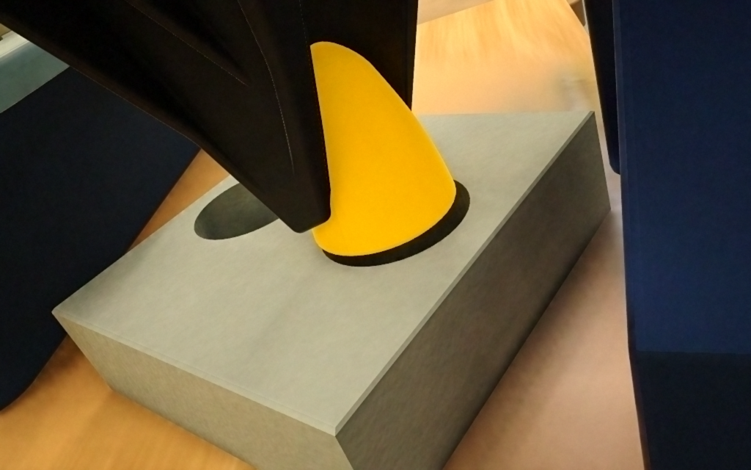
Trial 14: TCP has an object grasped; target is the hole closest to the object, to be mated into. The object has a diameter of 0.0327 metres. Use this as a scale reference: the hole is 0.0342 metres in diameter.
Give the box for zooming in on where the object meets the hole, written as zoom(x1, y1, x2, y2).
zoom(240, 0, 620, 380)
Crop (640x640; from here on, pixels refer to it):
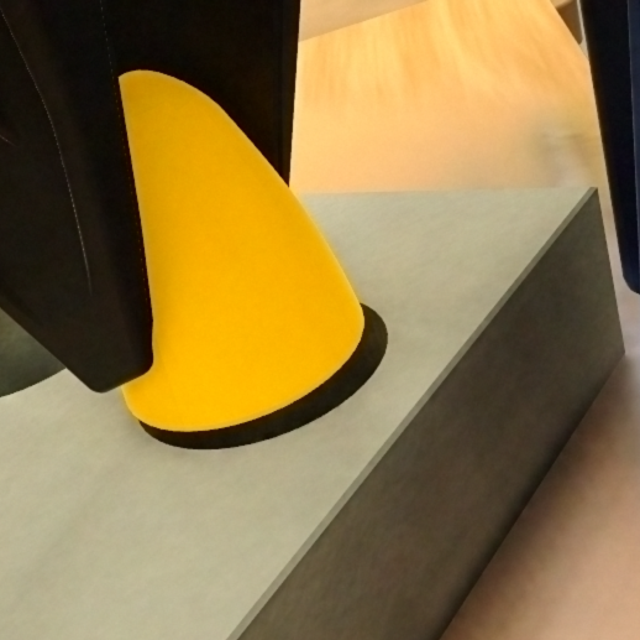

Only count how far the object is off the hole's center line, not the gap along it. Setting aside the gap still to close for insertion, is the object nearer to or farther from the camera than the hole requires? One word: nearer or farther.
farther

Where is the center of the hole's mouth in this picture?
[259, 366]

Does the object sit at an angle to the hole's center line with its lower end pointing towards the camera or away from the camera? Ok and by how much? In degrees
1.2° towards

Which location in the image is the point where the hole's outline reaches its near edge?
[285, 433]

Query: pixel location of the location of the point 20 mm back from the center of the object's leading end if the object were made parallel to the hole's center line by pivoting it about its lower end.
[191, 221]

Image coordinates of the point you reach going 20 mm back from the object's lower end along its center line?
[189, 221]

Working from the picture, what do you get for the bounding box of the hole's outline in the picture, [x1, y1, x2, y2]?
[136, 296, 387, 449]

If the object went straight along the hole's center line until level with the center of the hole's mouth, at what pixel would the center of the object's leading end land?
[248, 367]

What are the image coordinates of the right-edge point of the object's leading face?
[361, 310]

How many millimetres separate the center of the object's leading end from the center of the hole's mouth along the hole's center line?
2 mm

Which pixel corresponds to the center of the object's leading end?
[244, 357]

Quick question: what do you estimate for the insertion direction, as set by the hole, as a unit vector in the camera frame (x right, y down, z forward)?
[0.32, 0.80, 0.50]

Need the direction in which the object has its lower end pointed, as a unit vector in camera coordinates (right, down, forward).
[0.34, 0.81, 0.48]
